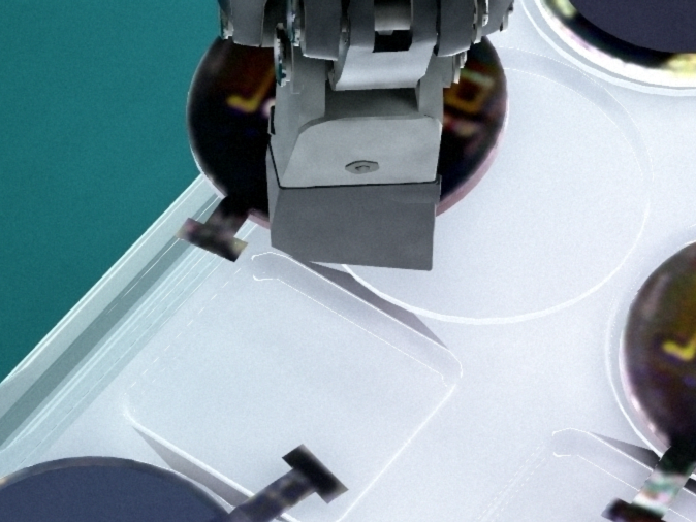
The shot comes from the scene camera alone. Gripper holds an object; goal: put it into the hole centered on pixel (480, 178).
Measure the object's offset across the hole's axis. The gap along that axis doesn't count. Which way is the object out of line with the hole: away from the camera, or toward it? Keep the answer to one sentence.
It is out of line away from the camera.
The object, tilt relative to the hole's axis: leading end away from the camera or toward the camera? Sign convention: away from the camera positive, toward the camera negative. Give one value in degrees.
1
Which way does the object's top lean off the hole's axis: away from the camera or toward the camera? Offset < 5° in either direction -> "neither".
neither
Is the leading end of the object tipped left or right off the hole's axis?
right
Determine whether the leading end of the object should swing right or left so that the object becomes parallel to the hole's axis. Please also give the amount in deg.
5° left
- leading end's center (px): (348, 114)
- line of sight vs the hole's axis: 38°
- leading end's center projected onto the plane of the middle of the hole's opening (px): (347, 143)
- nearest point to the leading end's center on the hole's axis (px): (482, 150)
